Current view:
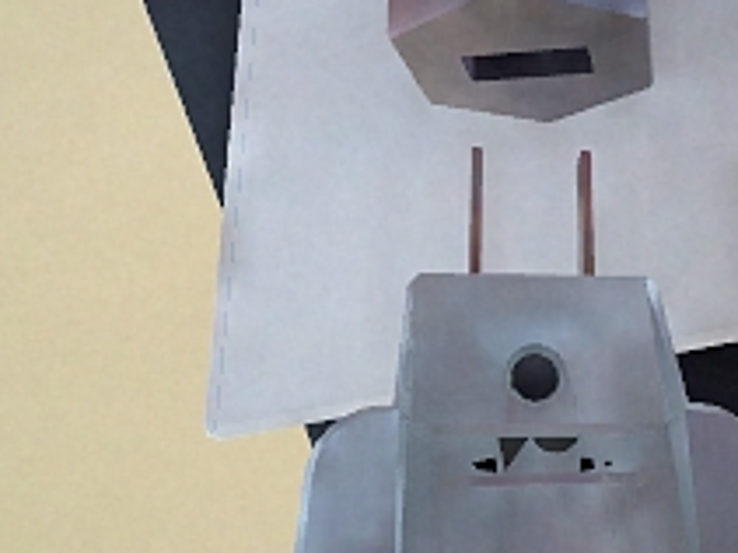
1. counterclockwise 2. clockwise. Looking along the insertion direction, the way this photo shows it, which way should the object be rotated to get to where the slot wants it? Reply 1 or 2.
1
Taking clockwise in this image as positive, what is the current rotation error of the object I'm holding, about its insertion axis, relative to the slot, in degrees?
+13°
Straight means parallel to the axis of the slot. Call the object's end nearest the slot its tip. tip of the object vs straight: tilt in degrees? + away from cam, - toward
+2°
